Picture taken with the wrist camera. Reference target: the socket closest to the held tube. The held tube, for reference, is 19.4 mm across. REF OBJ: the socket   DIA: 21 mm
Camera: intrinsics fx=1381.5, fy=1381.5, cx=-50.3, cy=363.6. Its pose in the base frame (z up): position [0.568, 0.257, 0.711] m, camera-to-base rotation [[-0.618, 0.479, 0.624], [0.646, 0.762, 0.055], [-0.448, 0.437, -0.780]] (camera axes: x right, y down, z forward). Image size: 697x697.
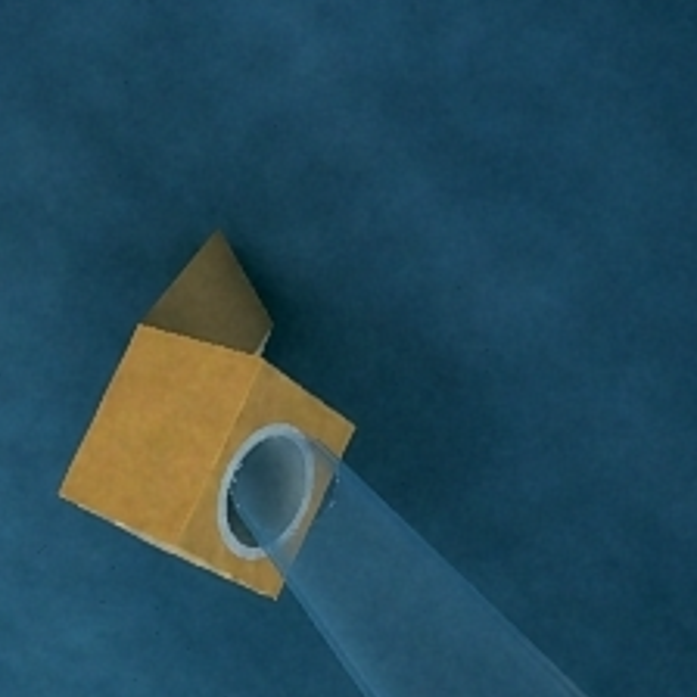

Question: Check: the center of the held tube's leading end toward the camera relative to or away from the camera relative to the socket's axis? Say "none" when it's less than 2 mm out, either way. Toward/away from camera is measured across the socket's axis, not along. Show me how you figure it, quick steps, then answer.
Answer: Leading end at (285, 483), socket at (267, 491)
Gap along the axis ≈ 5.8 mm
Pushed straight in, it lands at (260, 474)
Its miss has a component of 12.5 px toward the camera
Scale that way ≈ 3.55 px/mm
Offset = 12.5 / 3.55 = 3.5 mm
=> Toward

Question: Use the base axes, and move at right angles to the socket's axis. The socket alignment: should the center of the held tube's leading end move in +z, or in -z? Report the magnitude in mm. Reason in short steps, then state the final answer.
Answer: Move down in the image ≈ 2.4 mm, along [0.66, 0.49, 0.57]
Move away from the camera ≈ 3.5 mm, along [0.06, 0.72, -0.69]
z: 2.4 × 0.57 + 3.5 × -0.69 = -1.0 mm
=> -z, 1.0 mm

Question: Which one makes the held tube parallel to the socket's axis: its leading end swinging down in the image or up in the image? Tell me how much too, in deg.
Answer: Down, 11°

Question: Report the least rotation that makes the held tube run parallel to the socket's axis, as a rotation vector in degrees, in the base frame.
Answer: [-22, -25, -10]

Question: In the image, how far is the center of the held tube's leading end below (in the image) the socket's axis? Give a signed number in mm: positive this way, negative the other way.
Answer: -2.4

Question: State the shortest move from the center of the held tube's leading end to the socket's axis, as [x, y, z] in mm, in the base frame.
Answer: [1.8, 3.7, -1.1]

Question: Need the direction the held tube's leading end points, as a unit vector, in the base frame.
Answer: [0.52, -0.12, -0.85]

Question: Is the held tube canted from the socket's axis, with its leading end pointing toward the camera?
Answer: No
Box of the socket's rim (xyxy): [226, 435, 306, 547]
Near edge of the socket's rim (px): (231, 478)
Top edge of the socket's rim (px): (287, 437)
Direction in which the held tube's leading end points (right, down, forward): [-0.02, -0.22, 0.98]
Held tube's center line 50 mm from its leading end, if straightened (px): (548, 579)
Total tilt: 34°
